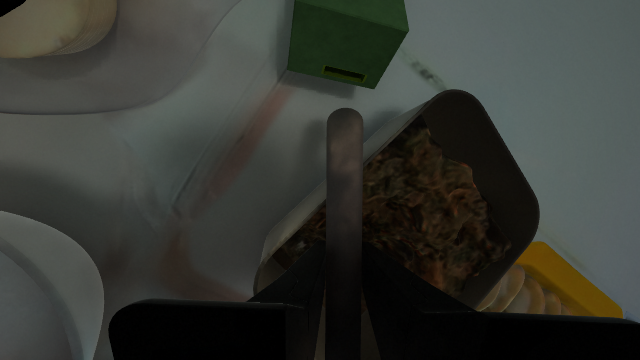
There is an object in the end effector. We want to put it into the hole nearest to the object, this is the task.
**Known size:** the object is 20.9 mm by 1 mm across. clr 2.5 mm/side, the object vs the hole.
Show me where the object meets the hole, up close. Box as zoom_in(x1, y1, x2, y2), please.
zoom_in(220, 10, 460, 250)
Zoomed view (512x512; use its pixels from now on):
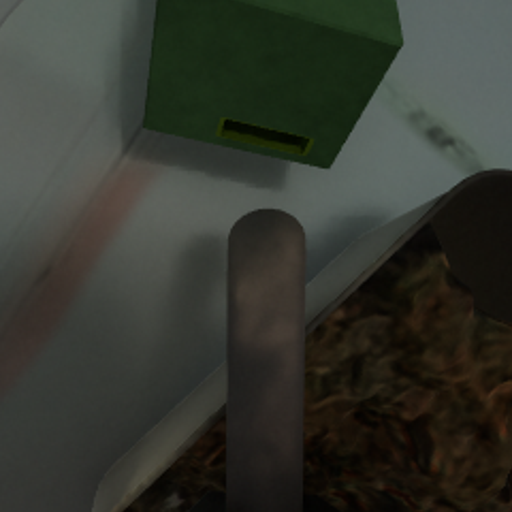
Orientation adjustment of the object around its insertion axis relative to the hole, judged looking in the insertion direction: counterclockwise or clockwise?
clockwise
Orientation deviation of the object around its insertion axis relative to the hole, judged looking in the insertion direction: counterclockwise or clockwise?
counterclockwise
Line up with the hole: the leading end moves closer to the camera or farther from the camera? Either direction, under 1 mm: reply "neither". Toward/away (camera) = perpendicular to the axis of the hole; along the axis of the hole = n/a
closer
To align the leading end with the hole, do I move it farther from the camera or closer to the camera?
closer
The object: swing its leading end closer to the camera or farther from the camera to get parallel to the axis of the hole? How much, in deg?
1° farther
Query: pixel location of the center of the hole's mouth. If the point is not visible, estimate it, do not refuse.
[265, 137]
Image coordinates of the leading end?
[266, 209]
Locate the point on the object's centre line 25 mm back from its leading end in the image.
[266, 287]
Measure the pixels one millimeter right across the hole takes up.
3.4
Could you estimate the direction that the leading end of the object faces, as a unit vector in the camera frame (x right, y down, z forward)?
[0.05, -0.92, 0.38]
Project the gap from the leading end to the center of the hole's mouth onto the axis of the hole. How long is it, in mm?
24.8 mm
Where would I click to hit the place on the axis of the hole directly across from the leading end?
[265, 203]
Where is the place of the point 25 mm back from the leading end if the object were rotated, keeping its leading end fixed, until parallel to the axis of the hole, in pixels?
[266, 285]
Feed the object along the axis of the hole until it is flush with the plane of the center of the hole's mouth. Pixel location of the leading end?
[266, 144]
